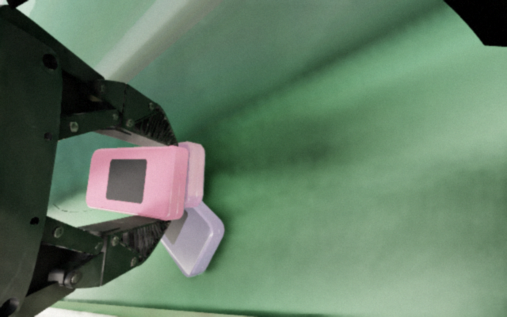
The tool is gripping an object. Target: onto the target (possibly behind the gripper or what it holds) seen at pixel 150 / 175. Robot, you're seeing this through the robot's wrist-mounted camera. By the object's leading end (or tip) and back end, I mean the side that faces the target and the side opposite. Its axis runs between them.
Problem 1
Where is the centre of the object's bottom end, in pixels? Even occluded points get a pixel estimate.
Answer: [142, 181]
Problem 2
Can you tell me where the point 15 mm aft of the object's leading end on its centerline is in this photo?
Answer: [125, 180]
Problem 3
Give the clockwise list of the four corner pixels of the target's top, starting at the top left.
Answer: [123, 151], [192, 140], [187, 208], [117, 202]
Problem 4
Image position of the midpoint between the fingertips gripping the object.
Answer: [162, 181]
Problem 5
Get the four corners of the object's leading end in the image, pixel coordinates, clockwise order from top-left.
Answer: [109, 152], [190, 150], [184, 218], [102, 205]
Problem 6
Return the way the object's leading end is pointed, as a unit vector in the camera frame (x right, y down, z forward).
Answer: [0.47, 0.13, 0.87]
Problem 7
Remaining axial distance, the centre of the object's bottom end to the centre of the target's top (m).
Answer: 0.0087 m
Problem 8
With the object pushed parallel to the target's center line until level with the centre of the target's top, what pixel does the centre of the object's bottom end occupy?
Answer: [151, 181]
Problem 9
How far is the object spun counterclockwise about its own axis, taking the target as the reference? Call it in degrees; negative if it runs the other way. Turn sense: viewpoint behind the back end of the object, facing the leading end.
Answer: -2
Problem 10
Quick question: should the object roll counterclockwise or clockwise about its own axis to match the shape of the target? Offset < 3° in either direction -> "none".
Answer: none
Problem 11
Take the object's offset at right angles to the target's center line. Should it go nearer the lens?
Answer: No
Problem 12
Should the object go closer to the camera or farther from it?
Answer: Farther
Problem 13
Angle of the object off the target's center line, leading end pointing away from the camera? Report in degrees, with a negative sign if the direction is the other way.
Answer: 7
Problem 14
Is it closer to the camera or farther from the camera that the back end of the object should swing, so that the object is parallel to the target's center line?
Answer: farther
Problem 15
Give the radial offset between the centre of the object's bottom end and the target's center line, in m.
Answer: 0.0062 m
